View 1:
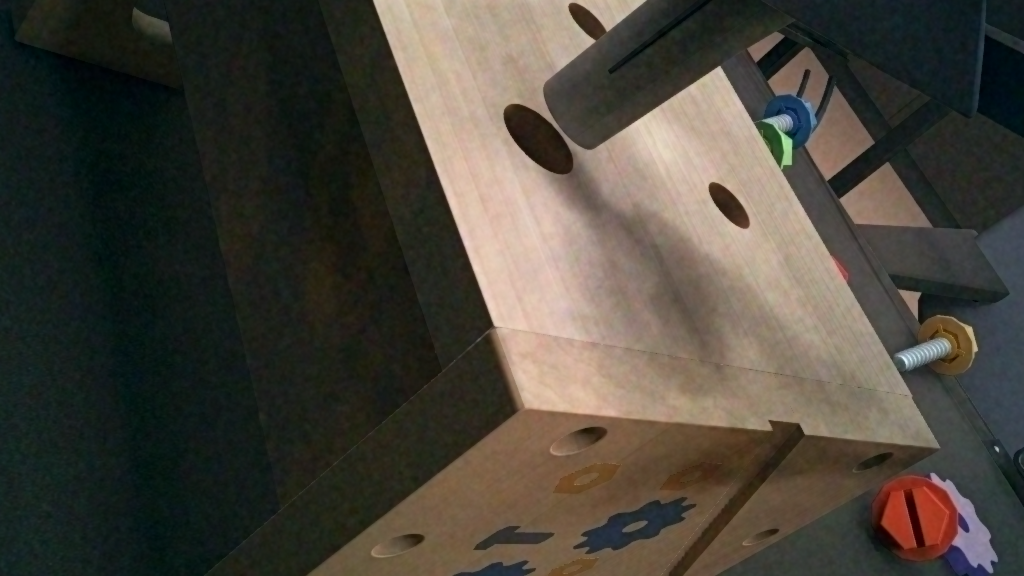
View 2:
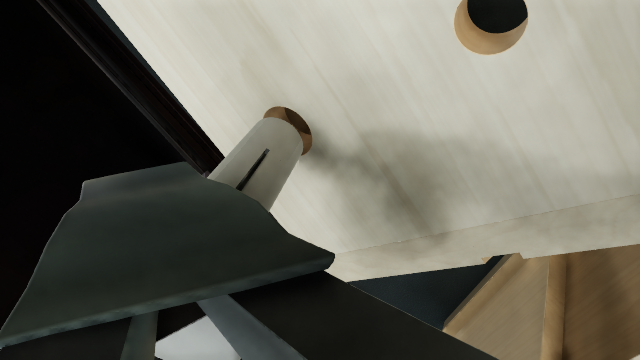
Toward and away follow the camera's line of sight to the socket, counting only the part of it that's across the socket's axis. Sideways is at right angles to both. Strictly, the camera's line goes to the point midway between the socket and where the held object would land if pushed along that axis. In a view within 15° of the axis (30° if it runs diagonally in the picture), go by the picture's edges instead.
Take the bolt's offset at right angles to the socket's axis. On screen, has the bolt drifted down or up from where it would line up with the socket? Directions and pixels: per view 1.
Down

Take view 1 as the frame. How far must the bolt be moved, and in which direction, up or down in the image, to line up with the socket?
0.9 mm up

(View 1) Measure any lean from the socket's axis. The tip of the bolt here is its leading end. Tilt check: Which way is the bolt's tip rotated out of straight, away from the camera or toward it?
The tip is rotated 2° toward the camera.

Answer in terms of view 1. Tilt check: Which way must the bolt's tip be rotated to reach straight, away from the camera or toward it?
The tip must be rotated 2° away from the camera.

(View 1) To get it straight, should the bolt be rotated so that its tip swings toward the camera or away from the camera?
Away from the camera

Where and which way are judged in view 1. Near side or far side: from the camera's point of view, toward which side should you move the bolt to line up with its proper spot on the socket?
Near side

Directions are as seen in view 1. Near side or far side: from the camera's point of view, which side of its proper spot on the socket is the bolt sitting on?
Far side

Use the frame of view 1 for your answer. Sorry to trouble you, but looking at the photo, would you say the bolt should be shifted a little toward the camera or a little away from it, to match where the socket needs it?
toward

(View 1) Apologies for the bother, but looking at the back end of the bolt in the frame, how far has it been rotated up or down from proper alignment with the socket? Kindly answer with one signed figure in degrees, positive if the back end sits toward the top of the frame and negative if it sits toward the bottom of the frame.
-8°
